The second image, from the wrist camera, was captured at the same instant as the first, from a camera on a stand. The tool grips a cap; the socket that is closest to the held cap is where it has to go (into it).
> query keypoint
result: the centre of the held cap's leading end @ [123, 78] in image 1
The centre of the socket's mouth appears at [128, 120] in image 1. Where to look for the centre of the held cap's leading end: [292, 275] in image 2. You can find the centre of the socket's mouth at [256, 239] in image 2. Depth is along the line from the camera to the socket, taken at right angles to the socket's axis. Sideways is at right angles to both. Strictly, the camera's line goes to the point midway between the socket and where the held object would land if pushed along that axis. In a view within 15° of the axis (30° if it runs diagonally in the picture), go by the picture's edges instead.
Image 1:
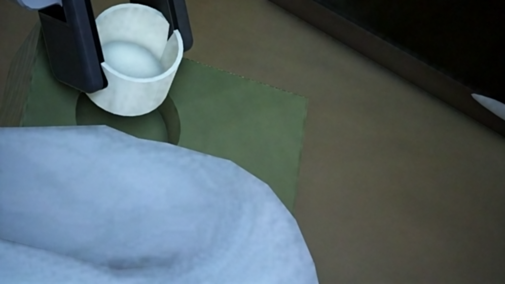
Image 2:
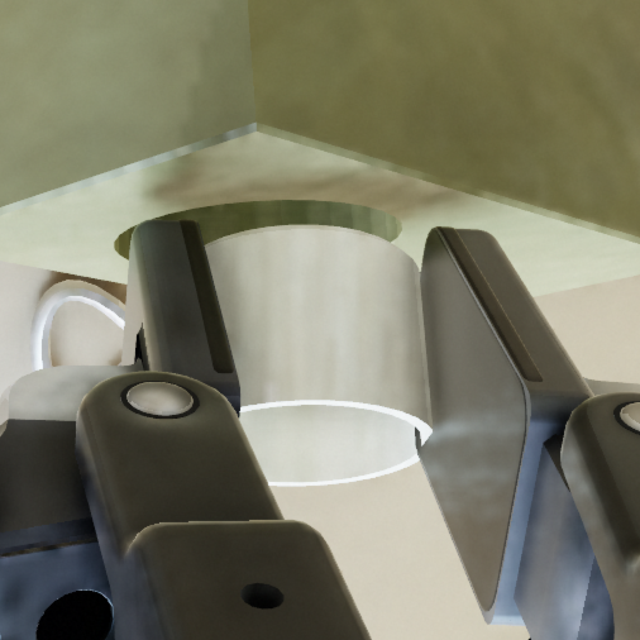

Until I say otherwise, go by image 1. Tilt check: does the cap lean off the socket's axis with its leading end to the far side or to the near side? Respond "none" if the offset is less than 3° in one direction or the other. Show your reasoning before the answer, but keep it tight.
Leading end at [123, 78]
10 mm back along its center line: [130, 59]
If it were straight, that would be at [136, 64]
The difference has a component of 0.6 px to the far side
At about 3.03 px/mm, that's 0.6 / 3.03 = 0.2 mm
Its back end leans asin(0.2 / 10) = 1° that way, so its leading end points to the near side
=> none
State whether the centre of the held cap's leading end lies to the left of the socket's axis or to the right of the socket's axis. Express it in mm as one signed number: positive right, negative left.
-8.7
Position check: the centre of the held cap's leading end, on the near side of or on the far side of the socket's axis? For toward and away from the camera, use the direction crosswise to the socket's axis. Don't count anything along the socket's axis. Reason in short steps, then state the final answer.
Image 1: leading end at [123, 78], socket at [128, 120]
Image 2: leading end at [292, 275], socket at [256, 239]
Let g be the gap along the axis, d the offset away from image 1's camera, and s the offset to the right in image 1
s ≈ -8.7 mm
In image 1 it looks 7.9 mm out along the axis: 0.51 g + 0.86 d + 0.02 s = 7.9
In image 2 it looks 4.0 mm out along the axis: 0.97 g - 0.05 d + 0.24 s = 4.0
Solving: g = 6.6 mm, d = 5.5 mm
=> far side
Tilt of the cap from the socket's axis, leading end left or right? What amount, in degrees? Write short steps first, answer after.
Leading end at [123, 78]
10 mm back along its center line: [130, 59]
If it were straight, that would be at [136, 64]
The difference has a component of 7.1 px left
At about 3.6 px/mm, that's 7.1 / 3.6 = 2.0 mm
Its back end leans asin(2.0 / 10) = 12° that way, so its leading end points right
=> right, 12°
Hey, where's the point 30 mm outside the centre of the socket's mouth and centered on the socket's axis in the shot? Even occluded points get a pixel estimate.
[166, 77]
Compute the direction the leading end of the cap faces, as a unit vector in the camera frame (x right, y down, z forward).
[-0.26, 0.51, 0.82]
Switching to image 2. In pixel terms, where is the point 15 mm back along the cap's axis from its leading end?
[300, 412]
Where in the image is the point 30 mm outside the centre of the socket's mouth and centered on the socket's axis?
[276, 514]
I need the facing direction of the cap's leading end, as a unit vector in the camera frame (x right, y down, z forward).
[0.01, -0.88, 0.48]
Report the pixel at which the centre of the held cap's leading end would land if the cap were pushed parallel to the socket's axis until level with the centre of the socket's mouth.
[288, 214]
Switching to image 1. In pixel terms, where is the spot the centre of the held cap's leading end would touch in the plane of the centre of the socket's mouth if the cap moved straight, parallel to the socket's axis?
[116, 87]
